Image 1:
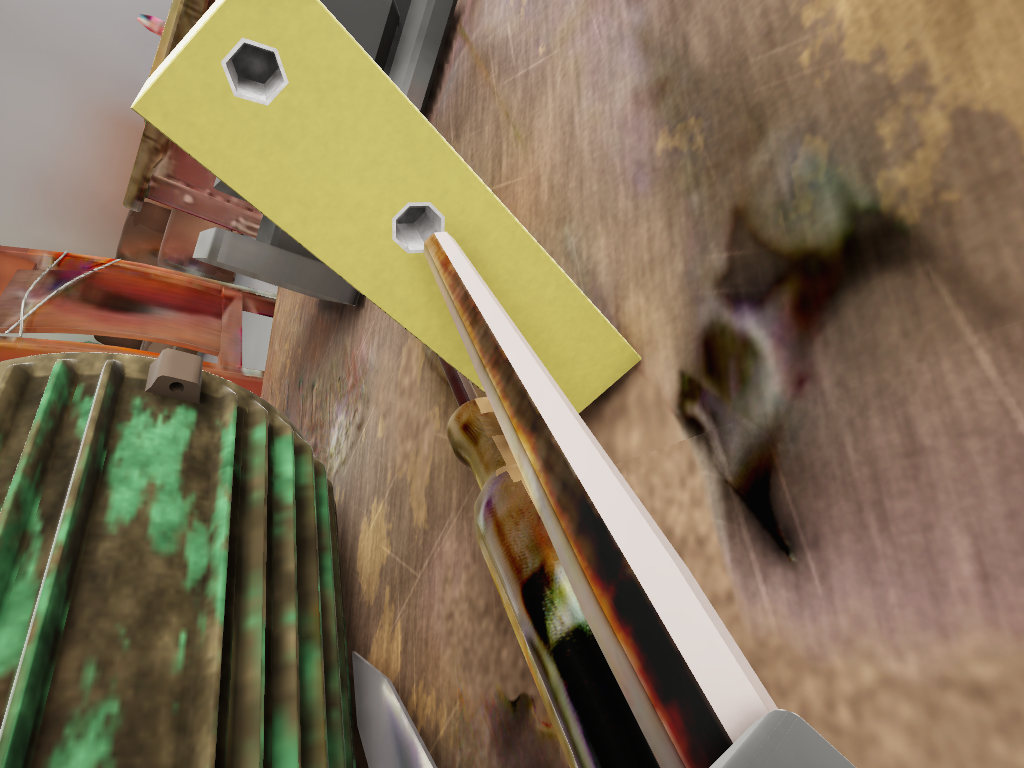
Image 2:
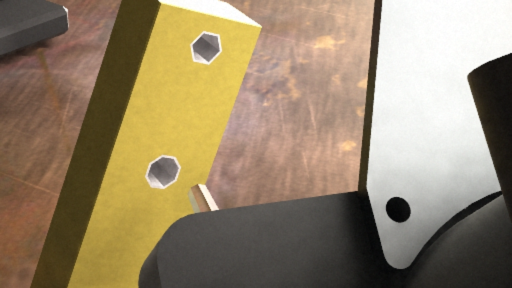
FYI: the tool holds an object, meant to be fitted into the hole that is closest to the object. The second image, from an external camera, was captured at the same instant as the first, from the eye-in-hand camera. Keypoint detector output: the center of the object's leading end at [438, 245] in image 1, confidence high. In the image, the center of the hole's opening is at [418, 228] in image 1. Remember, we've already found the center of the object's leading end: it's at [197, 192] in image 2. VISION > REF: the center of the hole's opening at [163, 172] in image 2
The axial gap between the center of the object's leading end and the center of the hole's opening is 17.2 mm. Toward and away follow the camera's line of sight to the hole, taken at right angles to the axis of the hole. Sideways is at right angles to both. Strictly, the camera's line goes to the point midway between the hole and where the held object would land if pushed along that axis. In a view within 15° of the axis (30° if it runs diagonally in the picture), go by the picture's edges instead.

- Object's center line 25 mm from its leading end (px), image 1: [490, 336]
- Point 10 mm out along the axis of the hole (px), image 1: [429, 247]
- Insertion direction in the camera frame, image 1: [-0.31, -0.55, 0.78]
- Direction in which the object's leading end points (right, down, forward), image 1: [-0.39, -0.69, 0.61]
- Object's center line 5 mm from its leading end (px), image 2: [202, 203]
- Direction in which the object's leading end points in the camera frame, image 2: [-0.33, -0.59, 0.74]
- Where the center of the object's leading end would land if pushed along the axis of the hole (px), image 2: [172, 165]
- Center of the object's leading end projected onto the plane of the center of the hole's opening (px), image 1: [419, 211]
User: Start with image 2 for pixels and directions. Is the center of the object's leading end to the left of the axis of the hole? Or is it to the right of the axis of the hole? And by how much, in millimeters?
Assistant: Right, 3.3 mm
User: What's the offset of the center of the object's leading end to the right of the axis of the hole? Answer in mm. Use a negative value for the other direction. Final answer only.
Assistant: 3.3
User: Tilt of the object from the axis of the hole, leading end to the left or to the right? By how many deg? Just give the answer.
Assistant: Right, 13°
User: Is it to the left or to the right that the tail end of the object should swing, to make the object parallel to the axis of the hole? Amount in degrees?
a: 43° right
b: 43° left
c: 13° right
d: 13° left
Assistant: c
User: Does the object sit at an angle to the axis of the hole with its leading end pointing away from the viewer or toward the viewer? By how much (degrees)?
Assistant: Toward, 4°
